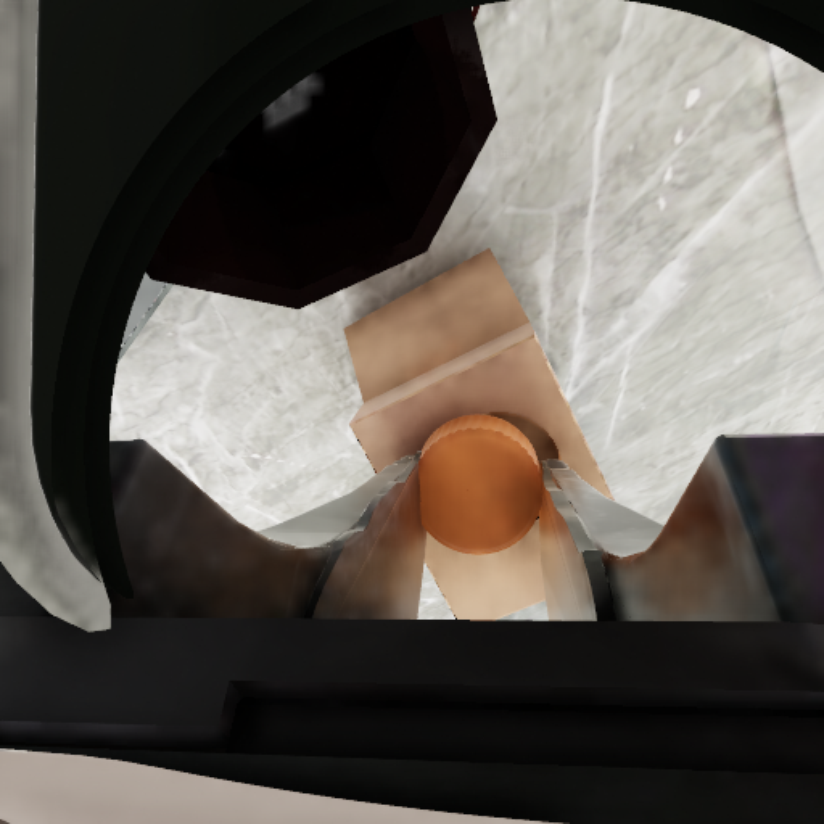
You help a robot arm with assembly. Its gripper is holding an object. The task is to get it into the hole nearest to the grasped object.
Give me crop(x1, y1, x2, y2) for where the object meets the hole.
crop(340, 300, 650, 610)
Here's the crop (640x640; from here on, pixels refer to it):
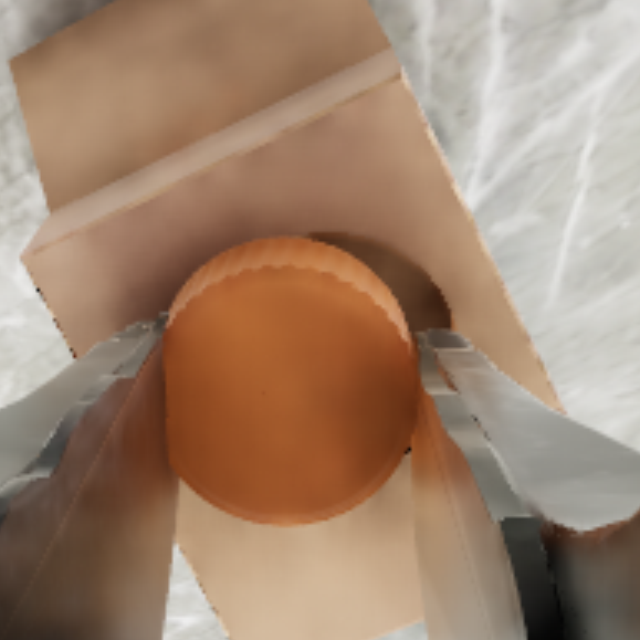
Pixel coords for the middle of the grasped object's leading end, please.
(284, 361)
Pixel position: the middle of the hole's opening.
(327, 357)
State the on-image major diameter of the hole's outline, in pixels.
262 px
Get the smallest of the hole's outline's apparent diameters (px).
244 px
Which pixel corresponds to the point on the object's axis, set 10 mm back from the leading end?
(283, 385)
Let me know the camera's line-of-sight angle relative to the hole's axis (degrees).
20°
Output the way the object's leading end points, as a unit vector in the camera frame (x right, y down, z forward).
[0.11, -0.17, 0.98]
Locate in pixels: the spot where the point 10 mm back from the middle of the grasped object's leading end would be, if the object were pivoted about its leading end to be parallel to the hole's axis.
(282, 394)
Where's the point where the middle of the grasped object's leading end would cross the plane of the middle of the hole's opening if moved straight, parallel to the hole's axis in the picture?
(284, 356)
